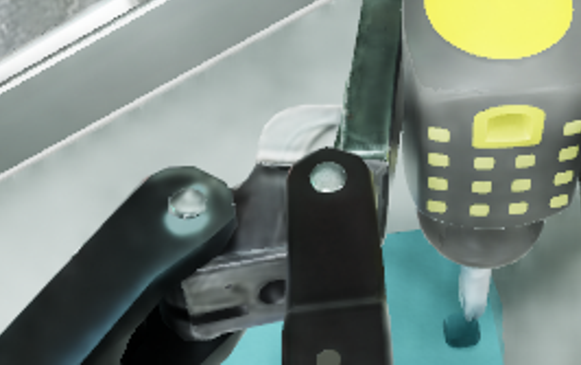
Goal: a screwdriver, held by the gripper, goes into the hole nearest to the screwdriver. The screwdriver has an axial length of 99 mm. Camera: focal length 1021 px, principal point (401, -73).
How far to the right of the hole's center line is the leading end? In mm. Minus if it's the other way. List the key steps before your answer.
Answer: Leading end at (471, 316), hole at (461, 330)
Gap along the axis ≈ 1.9 mm
Pushed straight in, it lands at (471, 320)
Its miss has a component of 10.0 px to the right
Scale that way ≈ 4.71 px/mm
Offset = 10.0 / 4.71 = 2.1 mm
Final answer: 2.1
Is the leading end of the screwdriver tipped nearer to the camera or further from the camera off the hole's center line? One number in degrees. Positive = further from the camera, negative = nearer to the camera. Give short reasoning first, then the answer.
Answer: If it were straight, the screwdriver would be seen about 28° from end-on
It's seen about 27° from end-on
Its rear end leans 28 - 27 = 1° nearer to the camera, so its leading end points further from the camera
Final answer: 1
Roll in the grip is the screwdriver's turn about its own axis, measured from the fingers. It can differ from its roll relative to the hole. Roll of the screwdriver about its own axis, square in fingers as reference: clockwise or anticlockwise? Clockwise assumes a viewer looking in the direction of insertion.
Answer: Anticlockwise
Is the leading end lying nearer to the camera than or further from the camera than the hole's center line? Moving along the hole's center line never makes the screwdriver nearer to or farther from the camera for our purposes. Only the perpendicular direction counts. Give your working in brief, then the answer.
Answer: Leading end at (471, 316), hole at (461, 330)
Gap along the axis ≈ 1.9 mm
Pushed straight in, it lands at (471, 320)
Its miss has a component of 9.6 px further from the camera
Scale that way ≈ 4.49 px/mm
Offset = 9.6 / 4.49 = 2.1 mm
Final answer: Further
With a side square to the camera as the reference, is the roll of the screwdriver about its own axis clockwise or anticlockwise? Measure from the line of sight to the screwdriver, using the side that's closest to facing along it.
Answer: Anticlockwise
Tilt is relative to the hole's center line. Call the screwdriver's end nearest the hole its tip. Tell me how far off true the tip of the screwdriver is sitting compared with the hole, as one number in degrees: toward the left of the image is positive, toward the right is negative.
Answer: 3°
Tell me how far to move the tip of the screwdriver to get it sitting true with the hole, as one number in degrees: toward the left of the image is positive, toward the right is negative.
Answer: -3°
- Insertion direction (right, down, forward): [0.06, 0.75, 0.66]
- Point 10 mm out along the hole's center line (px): (460, 306)
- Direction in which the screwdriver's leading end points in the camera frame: [0.00, 0.73, 0.68]
